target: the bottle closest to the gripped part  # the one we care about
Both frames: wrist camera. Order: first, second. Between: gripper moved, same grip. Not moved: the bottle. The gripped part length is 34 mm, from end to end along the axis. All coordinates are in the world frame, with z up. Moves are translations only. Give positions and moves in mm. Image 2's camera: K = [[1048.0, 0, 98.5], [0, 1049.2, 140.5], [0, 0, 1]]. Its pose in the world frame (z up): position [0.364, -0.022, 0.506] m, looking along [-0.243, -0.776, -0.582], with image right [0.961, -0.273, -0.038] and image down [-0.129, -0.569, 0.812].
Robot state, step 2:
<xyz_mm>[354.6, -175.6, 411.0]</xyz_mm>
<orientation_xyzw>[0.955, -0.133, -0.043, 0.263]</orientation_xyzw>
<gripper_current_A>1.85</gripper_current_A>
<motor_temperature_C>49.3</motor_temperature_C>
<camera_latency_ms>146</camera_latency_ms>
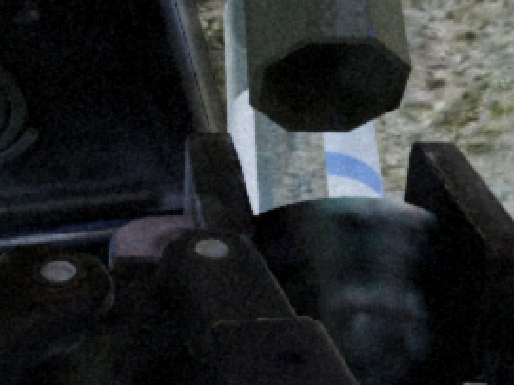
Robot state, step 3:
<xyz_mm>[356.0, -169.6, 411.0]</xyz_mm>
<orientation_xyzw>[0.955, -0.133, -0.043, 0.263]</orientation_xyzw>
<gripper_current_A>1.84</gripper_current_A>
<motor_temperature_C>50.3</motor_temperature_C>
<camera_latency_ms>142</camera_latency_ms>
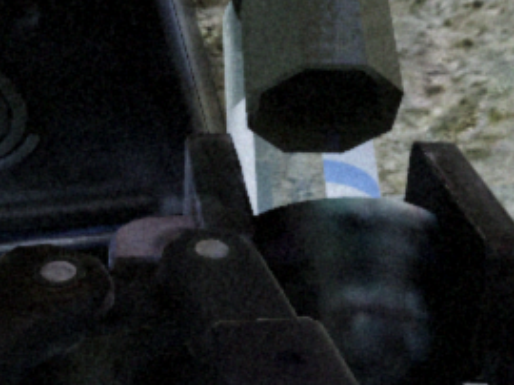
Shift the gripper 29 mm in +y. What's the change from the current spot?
[0.0, 29.0, 0.0]
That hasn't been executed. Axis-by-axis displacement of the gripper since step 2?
[1.4, 6.0, 0.0]
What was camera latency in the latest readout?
142 ms
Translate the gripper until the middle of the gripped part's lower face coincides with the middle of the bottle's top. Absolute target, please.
[356.1, -169.6, 387.1]
